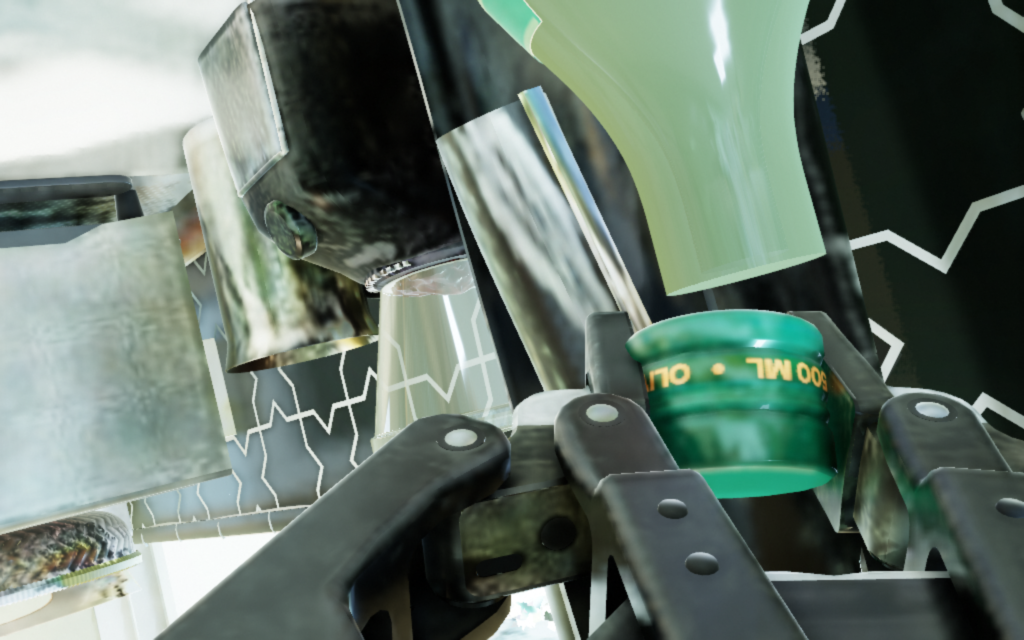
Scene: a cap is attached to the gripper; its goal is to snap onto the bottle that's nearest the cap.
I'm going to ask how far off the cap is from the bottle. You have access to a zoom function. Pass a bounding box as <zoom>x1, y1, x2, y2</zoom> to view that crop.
<zoom>480, 130, 890, 540</zoom>
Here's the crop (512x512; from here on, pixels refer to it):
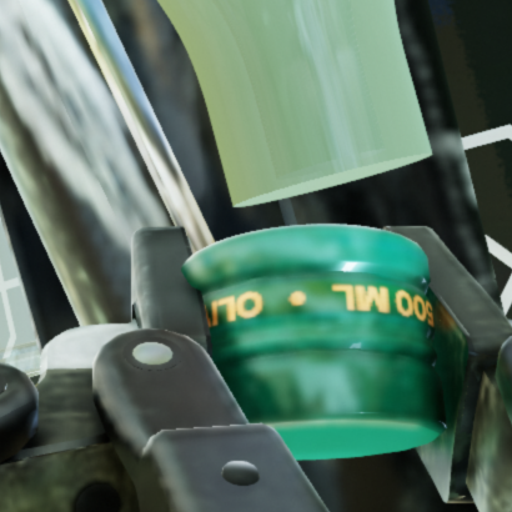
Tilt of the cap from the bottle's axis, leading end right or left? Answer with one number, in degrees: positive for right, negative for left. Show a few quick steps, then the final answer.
Leading end at [300, 261]
20 mm back along its center line: [312, 416]
If it were straight, that would be at [340, 414]
The difference has a component of 26.3 px left
At about 8.16 px/mm, that's 26.3 / 8.16 = 3.2 mm
Its tail end leans asin(3.2 / 20) = 9° that way, so its leading end points right
Final answer: 9
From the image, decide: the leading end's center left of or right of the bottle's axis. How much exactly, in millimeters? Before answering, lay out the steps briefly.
Leading end at [300, 261], bottle at [330, 181]
Gap along the axis ≈ 8.9 mm
Pushed straight on, it lands at [282, 194]
Its miss has a component of 50.4 px left
Scale that way ≈ 8.04 px/mm
Offset = 50.4 / 8.04 = 6.3 mm
Final answer: 6.3 mm left
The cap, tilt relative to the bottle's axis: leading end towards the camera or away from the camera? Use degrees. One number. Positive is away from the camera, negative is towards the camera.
18
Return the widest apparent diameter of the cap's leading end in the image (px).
248
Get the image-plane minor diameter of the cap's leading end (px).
74
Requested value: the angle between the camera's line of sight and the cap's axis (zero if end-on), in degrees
72
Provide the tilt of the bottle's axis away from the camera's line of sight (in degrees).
87
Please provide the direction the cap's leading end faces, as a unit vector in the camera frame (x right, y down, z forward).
[-0.01, -0.94, 0.33]
